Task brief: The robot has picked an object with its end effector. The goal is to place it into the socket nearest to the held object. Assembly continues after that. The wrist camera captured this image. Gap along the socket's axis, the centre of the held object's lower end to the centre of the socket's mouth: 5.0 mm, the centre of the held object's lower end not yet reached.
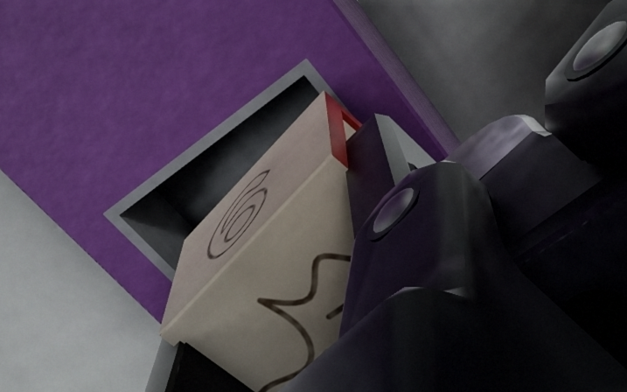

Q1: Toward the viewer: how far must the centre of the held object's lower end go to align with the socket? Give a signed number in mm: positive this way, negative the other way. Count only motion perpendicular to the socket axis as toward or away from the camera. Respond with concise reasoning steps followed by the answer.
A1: Leading end at (327, 229), socket at (282, 229)
Gap along the axis ≈ 5.0 mm
Pushed straight in, it lands at (325, 214)
Its miss has a component of 12.8 px toward the viewer
Scale that way ≈ 5.9 px/mm
Offset = 12.8 / 5.9 = 2.2 mm
Answer: -2.2
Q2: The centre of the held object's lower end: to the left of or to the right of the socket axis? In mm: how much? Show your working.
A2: Leading end at (327, 229), socket at (282, 229)
Gap along the axis ≈ 5.0 mm
Pushed straight in, it lands at (325, 214)
Its miss has a component of 43.8 px to the right
Scale that way ≈ 6.58 px/mm
Offset = 43.8 / 6.58 = 6.7 mm
Answer: 6.7 mm right
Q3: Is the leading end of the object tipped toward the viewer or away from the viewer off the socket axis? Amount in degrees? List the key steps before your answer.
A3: If it were straight, the object would be seen about 27° from end-on
It's seen about 22° from end-on
Its rear end leans 27 - 22 = 5° toward the viewer, so its leading end points away from the viewer
Answer: 5 degrees away
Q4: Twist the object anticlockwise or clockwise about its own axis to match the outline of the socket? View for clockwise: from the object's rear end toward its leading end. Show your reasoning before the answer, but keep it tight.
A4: Across its leading end, its midline runs from (259, 298) to (399, 156)
Matched to the socket, that would run from (247, 287) to (410, 168)
So it's rolled about 10° anticlockwise
Answer: clockwise
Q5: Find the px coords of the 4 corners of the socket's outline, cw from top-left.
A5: (119, 215), (305, 73), (440, 242), (262, 360)
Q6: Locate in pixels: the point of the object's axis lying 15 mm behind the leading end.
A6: (331, 271)
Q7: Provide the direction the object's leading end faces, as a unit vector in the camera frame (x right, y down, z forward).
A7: [-0.05, -0.42, 0.91]
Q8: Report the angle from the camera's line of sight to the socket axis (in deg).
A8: 27
